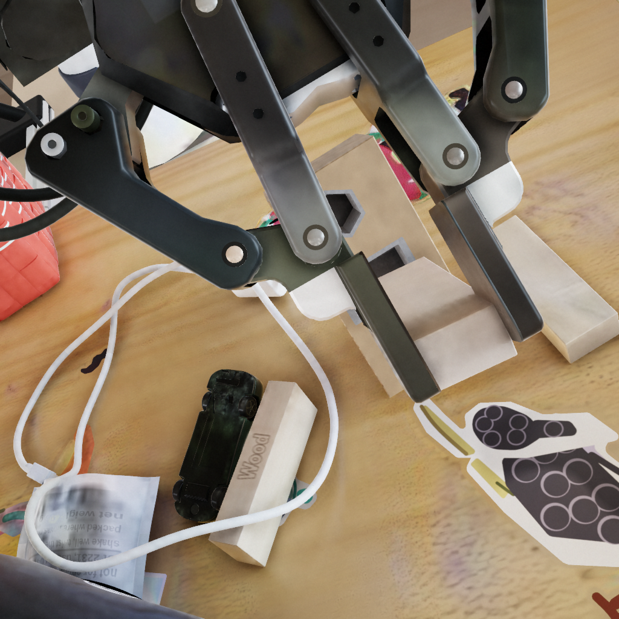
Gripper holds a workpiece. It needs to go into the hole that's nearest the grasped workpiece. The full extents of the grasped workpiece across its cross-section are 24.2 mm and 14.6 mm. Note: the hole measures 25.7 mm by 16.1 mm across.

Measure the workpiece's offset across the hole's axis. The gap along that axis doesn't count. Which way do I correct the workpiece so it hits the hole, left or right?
left
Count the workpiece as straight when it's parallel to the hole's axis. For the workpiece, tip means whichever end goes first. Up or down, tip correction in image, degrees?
Up 2°
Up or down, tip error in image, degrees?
Down 2°
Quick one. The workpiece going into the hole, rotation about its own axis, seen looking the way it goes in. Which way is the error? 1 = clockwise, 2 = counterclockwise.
1
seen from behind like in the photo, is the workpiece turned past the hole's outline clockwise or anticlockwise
clockwise
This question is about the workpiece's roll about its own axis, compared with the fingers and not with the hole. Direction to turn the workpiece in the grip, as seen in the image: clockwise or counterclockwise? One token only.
counterclockwise
